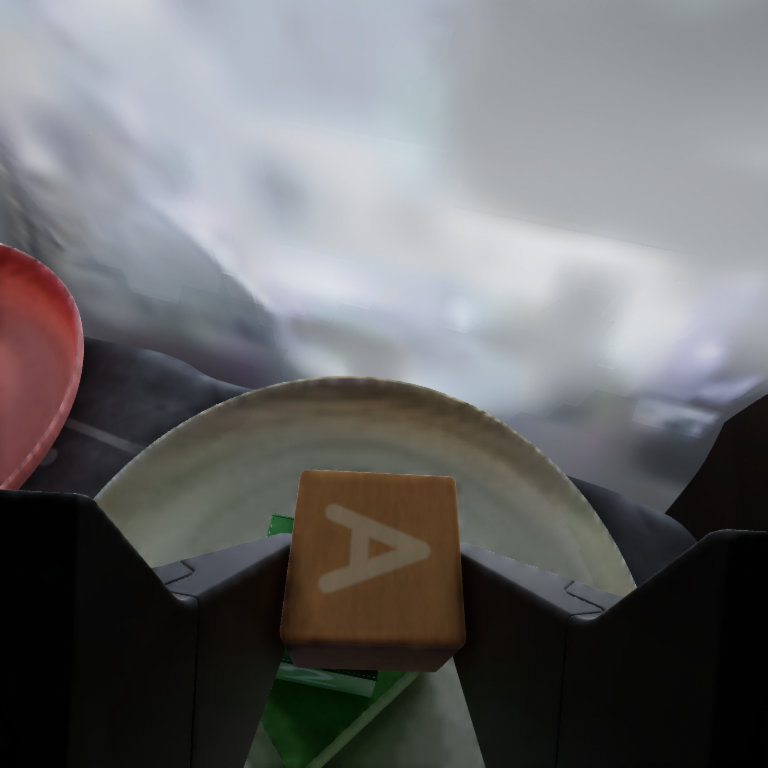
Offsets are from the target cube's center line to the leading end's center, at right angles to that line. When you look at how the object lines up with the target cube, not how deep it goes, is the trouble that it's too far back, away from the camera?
No
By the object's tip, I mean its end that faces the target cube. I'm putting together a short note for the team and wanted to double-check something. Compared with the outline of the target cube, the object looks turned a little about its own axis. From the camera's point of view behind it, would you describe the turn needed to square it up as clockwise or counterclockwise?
Clockwise
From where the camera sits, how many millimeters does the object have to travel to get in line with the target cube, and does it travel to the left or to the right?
11 mm, to the left
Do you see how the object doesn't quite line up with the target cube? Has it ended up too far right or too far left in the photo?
It's ended up too far right.
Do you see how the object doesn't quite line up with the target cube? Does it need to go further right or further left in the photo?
It needs to go further left.
